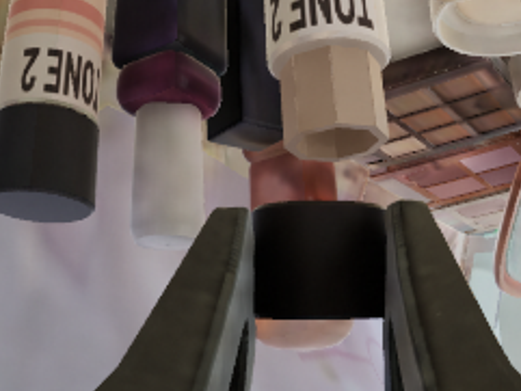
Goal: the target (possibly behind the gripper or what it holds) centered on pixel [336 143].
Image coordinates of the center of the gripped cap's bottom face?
(319, 209)
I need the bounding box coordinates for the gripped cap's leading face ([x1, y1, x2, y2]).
[251, 199, 388, 217]
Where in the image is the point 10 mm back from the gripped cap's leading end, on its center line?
(320, 277)
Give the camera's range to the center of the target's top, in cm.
11.4 cm
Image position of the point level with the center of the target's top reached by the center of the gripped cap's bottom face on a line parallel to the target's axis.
(315, 151)
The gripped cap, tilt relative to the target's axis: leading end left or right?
right
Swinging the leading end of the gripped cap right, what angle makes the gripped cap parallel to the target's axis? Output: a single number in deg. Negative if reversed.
-4
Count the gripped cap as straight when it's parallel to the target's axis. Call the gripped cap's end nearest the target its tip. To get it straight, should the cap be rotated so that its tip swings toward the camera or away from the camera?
Away from the camera
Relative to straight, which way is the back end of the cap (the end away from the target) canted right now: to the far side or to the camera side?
Far side
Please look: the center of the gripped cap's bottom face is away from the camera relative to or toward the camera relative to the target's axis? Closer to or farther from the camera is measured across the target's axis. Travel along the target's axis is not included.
away
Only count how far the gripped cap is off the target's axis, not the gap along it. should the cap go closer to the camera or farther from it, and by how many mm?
closer to the camera, 2.6 mm
